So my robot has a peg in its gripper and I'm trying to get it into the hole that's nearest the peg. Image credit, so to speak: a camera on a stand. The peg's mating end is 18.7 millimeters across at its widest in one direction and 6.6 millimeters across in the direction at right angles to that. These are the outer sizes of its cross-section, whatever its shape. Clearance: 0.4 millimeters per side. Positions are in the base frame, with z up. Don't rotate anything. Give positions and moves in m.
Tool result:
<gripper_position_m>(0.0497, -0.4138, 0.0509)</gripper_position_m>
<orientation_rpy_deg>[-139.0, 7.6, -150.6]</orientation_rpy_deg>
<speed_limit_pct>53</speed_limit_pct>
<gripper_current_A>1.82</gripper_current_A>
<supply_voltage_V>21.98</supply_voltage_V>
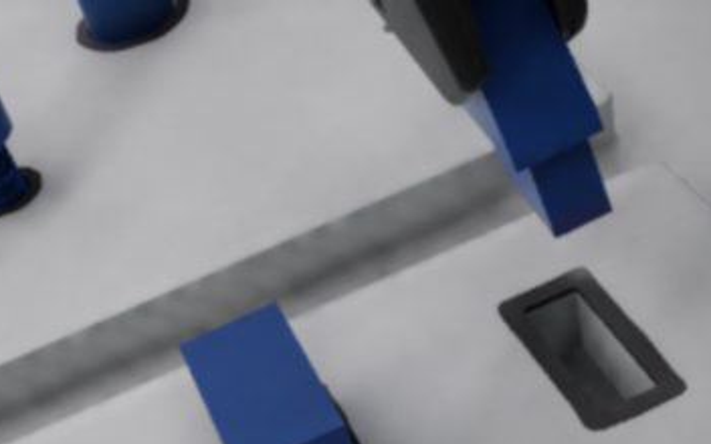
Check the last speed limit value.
53%

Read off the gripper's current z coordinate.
0.0509

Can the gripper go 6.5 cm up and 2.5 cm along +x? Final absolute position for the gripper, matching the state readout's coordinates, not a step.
(0.0747, -0.4138, 0.1159)
